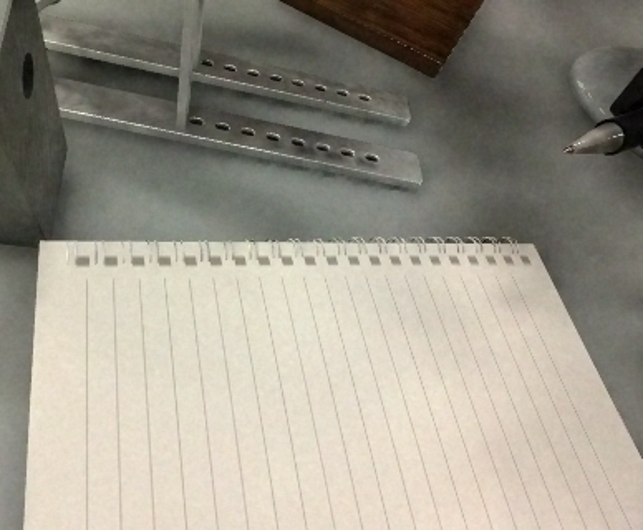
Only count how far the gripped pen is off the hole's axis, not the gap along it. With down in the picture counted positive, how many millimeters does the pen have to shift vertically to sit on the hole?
2.3 mm

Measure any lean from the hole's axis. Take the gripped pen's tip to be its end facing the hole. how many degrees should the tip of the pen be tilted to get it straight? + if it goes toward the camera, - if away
-9.7°

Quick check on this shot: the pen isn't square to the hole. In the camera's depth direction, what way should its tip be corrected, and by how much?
Away from the camera, 9.7°

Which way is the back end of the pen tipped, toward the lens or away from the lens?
Away from the lens

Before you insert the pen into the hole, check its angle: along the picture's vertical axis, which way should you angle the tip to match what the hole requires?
Up

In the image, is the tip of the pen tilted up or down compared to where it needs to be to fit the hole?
down
